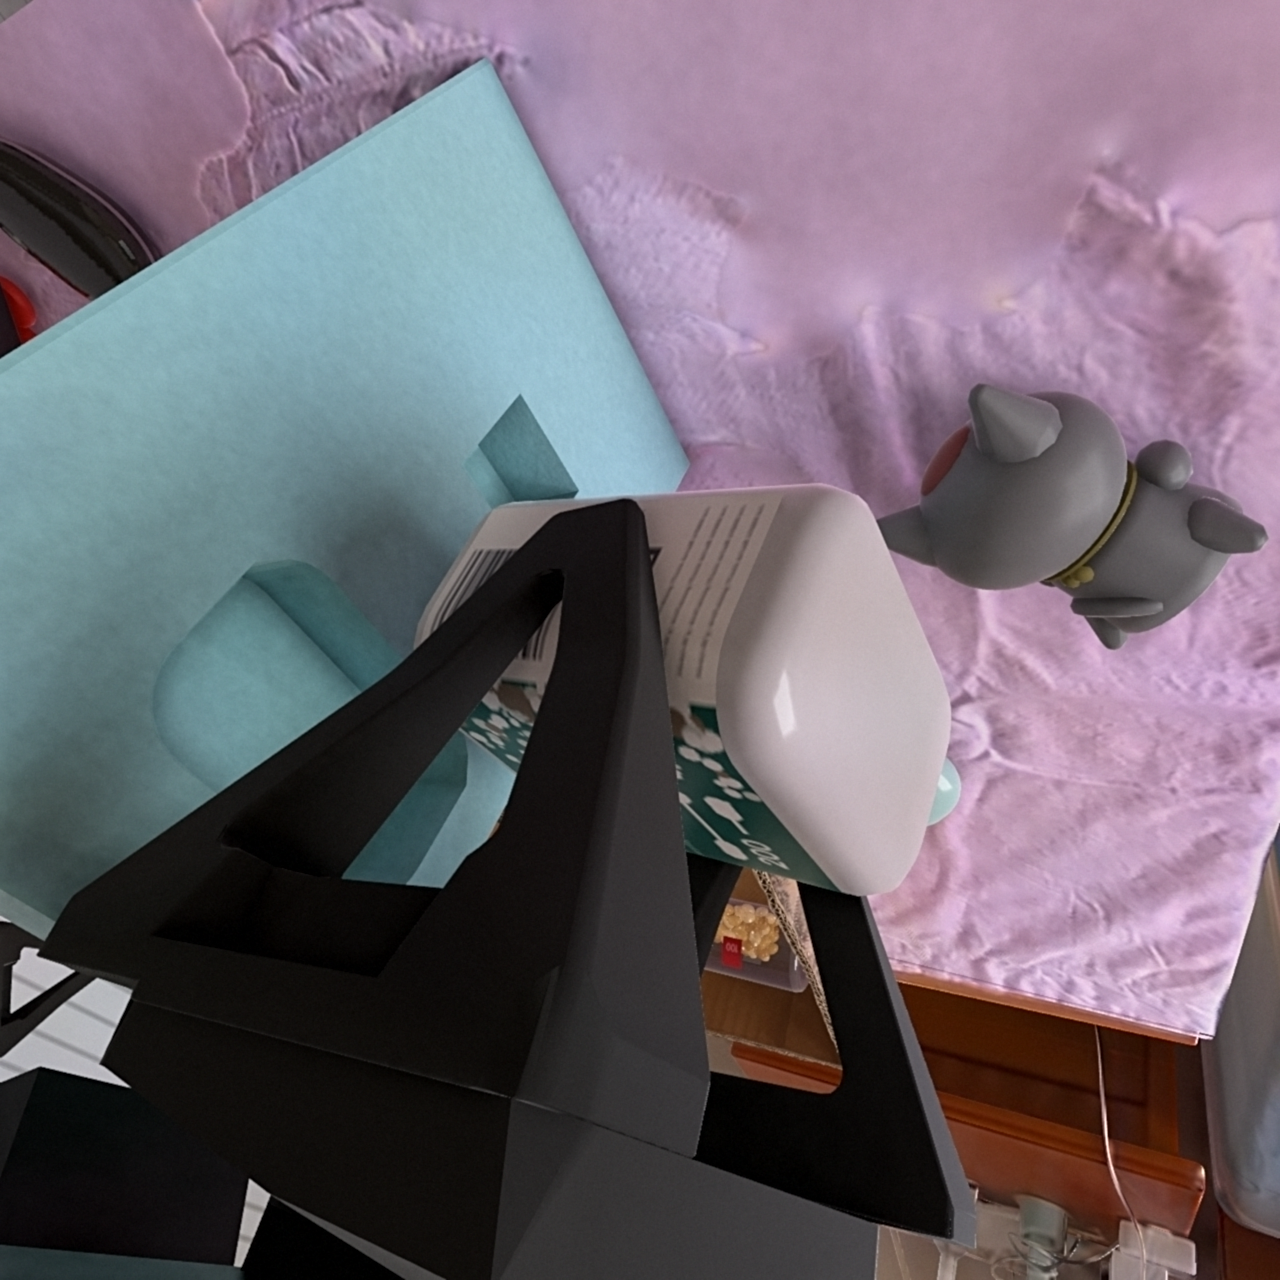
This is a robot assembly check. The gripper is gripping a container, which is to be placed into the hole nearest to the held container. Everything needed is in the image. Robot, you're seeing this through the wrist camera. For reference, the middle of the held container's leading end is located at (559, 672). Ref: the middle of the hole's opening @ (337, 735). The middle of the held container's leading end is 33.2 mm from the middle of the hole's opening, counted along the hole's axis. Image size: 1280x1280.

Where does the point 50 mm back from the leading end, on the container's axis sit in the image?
(805, 701)

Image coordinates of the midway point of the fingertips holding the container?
(703, 640)

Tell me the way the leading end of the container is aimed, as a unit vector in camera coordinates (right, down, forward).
[-0.79, -0.06, 0.62]

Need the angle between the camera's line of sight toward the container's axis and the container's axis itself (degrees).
47°

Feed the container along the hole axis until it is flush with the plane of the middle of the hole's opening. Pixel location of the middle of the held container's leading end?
(436, 679)

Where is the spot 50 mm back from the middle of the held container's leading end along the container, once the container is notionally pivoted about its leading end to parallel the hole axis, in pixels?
(814, 658)

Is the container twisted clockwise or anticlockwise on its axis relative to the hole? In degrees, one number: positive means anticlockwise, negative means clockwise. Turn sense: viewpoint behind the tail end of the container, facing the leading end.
9

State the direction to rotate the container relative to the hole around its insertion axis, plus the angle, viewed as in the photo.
clockwise, 9°

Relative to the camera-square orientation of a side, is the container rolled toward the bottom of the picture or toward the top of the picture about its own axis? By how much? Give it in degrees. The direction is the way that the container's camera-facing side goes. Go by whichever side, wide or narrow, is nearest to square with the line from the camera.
Up, 29°

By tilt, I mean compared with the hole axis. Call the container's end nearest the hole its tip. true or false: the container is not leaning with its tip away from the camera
false

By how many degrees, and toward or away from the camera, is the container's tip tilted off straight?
4 degrees, away from the camera.

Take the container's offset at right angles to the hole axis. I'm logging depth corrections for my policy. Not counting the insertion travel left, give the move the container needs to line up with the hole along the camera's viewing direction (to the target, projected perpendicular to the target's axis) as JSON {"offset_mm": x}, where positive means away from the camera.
{"offset_mm": -24}

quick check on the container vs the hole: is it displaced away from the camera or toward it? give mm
away from the camera, 24 mm

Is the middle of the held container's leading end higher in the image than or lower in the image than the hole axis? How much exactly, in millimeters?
Higher, 10 mm
